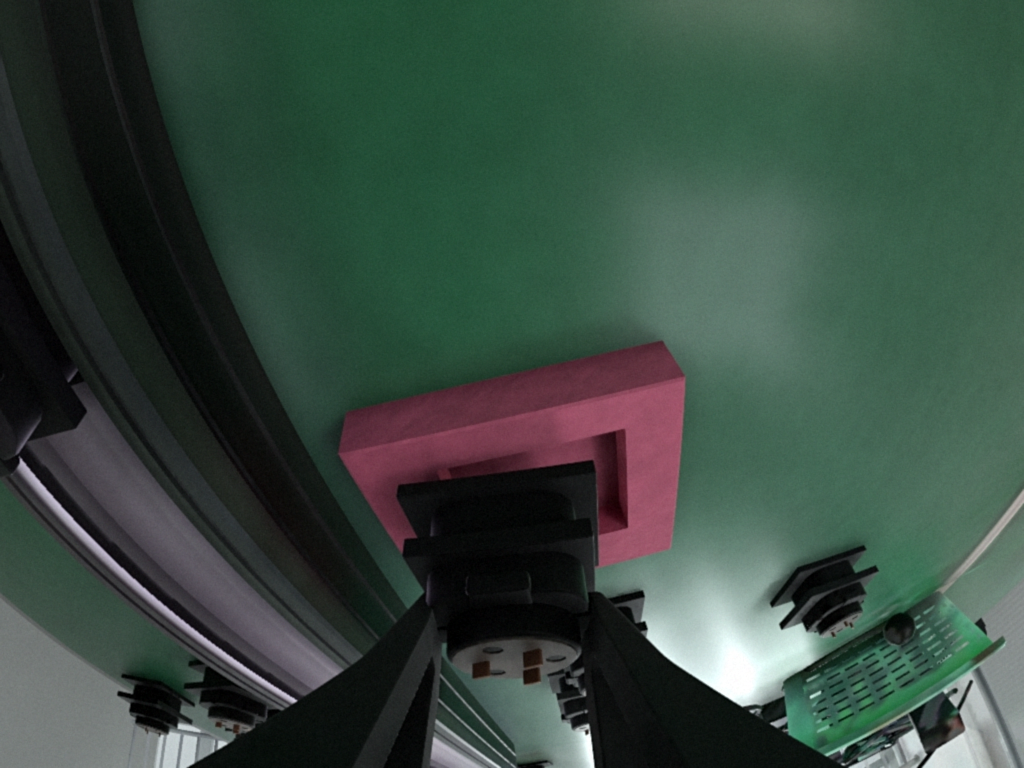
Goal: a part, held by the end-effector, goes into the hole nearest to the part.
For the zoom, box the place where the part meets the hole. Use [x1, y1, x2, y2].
[330, 260, 770, 700]
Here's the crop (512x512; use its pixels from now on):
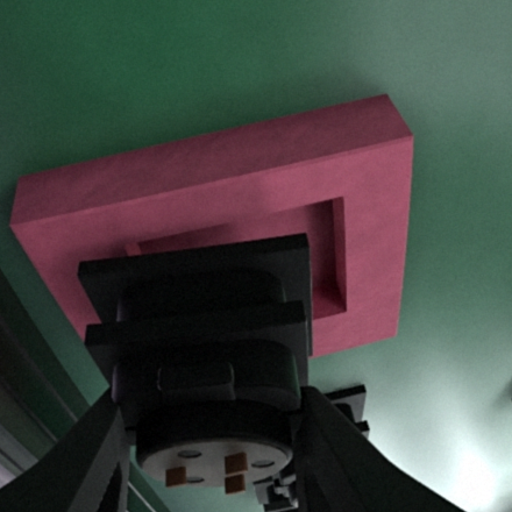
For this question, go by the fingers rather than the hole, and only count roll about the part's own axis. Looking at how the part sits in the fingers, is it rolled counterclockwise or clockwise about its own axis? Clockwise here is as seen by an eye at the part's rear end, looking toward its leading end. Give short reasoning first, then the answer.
Across its leading end, its midline runs from (107, 319) to (309, 294)
Square in the fingers, that would run from (104, 309) to (308, 304)
So it's rolled about 9° counterclockwise
Answer: Counterclockwise
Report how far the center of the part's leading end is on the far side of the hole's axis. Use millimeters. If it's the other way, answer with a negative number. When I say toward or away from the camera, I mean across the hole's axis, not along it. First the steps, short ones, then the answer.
Leading end at (206, 308), hole at (248, 284)
Gap along the axis ≈ 8.0 mm
Pushed straight in, it lands at (202, 279)
Its miss has a component of 12.2 px closer to the camera
Scale that way ≈ 2.7 px/mm
Offset = 12.2 / 2.7 = 4.5 mm
Answer: -4.5
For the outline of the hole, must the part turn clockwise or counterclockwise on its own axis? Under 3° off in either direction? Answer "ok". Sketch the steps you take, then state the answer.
Across its leading end, its midline runs from (107, 319) to (309, 294)
Matched to the hole, that would run from (108, 321) to (309, 292)
So it's rolled about 2° clockwise
Answer: ok
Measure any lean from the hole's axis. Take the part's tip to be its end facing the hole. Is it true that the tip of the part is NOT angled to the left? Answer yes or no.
yes
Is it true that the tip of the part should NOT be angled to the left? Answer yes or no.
no
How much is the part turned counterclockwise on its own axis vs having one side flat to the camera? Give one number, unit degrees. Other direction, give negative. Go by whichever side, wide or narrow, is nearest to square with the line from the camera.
7
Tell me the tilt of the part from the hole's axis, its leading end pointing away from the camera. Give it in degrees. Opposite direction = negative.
0
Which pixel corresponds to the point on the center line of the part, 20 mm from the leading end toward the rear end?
(211, 391)
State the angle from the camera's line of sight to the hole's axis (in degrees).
53
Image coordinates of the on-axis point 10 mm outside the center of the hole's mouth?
(256, 319)
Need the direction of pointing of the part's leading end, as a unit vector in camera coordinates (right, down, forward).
[-0.05, -0.63, 0.78]
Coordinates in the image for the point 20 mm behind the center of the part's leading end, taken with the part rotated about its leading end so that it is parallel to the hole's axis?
(218, 390)
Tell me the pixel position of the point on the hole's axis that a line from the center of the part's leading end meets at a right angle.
(254, 312)
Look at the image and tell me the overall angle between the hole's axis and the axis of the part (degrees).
4
